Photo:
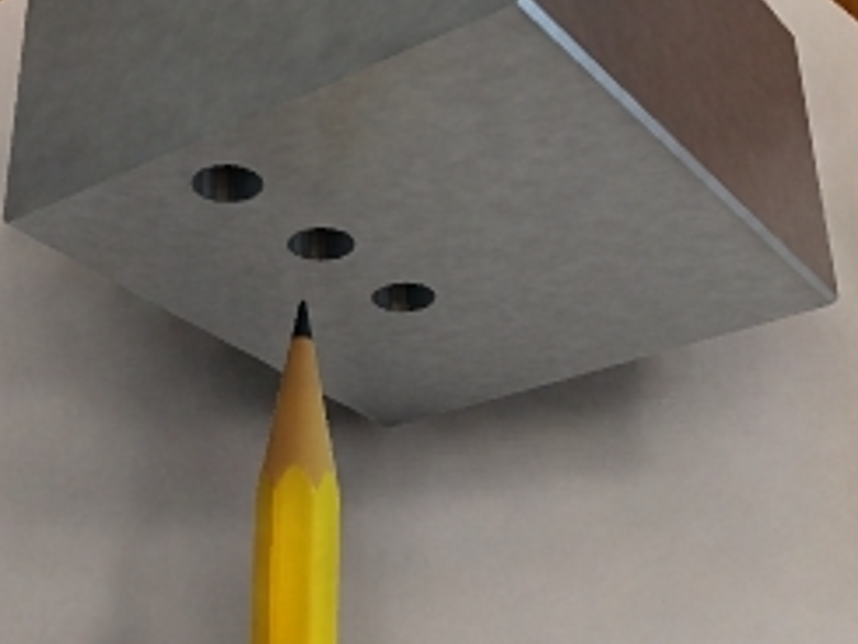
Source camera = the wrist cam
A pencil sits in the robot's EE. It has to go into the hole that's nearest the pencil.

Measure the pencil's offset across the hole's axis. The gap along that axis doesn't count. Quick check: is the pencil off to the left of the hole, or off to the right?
It's off to the left.
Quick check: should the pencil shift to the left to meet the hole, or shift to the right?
It should shift to the right.
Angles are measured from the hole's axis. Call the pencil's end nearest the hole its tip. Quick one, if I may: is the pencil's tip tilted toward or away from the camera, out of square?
Toward
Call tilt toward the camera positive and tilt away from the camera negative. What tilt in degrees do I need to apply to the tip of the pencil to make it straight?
-4.2°
